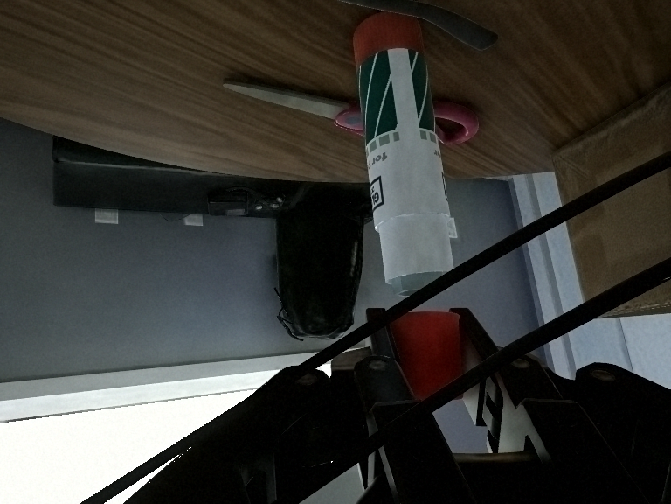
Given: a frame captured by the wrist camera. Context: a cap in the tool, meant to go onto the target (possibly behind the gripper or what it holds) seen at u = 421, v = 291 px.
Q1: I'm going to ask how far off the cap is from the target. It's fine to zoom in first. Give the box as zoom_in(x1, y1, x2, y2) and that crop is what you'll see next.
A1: zoom_in(310, 240, 500, 430)
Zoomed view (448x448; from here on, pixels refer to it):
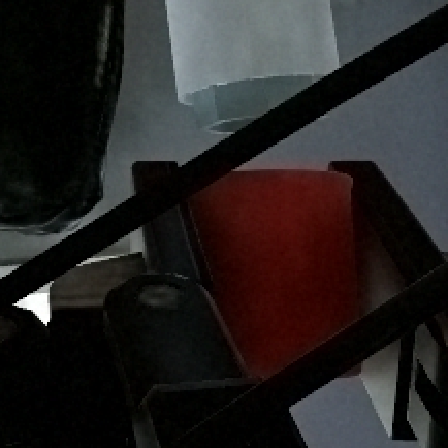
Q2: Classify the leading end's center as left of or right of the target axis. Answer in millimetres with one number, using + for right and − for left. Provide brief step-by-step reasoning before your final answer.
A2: Leading end at (257, 182), target at (263, 123)
Gap along the axis ≈ 8.2 mm
Pushed straight on, it lands at (250, 124)
Its miss has a component of 13.0 px left
Scale that way ≈ 7.04 px/mm
Offset = 13.0 / 7.04 = 1.8 mm
Answer: -1.8
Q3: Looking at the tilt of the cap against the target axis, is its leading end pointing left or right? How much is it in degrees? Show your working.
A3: Leading end at (257, 182)
20 mm back along its center line: (266, 327)
If it were straight, that would be at (276, 326)
The difference has a component of 10.5 px left
At about 7.33 px/mm, that's 10.5 / 7.33 = 1.4 mm
Its tail end leans asin(1.4 / 20) = 4° that way, so its leading end points right
Answer: right, 4°
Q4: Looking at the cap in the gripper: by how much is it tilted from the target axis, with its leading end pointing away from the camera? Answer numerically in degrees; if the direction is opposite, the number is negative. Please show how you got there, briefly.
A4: If it were straight, the cap would be seen about 85° from end-on
It's seen about 83° from end-on
Its tail end leans 85 - 83 = 2° toward the camera, so its leading end points away from the camera
Answer: +2
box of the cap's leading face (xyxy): [165, 168, 352, 193]
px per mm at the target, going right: 7.1
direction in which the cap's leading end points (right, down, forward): [-0.01, -0.97, 0.26]
